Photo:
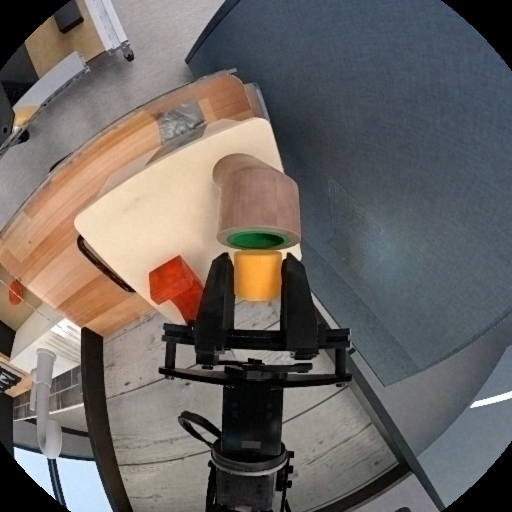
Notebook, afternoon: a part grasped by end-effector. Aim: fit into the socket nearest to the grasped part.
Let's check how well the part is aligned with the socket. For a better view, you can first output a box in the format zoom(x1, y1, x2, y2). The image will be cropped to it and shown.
zoom(200, 200, 300, 300)
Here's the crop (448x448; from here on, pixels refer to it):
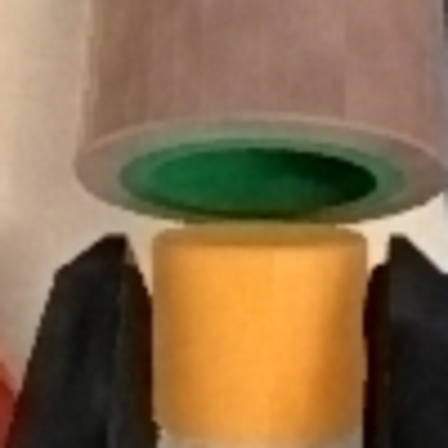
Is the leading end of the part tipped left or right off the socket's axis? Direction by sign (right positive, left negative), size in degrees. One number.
-1
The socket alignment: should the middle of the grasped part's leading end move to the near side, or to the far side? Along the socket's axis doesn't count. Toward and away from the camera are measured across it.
near side
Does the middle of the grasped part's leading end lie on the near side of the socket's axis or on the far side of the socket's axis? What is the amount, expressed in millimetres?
far side, 4.8 mm
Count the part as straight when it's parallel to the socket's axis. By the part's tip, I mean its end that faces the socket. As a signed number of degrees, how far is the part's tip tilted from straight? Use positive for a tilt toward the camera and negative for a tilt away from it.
+21°
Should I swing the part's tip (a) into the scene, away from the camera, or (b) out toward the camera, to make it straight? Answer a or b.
a
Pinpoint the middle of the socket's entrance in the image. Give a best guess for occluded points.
(262, 184)
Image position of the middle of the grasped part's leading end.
(259, 231)
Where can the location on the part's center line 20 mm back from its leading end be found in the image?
(259, 385)
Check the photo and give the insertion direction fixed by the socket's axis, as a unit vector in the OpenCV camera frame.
[0.02, -0.97, 0.22]
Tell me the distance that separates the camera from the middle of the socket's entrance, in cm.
11.9 cm
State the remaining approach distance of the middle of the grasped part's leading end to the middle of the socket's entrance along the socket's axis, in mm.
4.8 mm
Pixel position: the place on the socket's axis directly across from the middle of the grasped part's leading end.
(261, 222)
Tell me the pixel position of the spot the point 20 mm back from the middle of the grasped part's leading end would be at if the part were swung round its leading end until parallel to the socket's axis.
(256, 390)
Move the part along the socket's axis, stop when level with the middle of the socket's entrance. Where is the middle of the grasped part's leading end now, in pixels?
(260, 195)
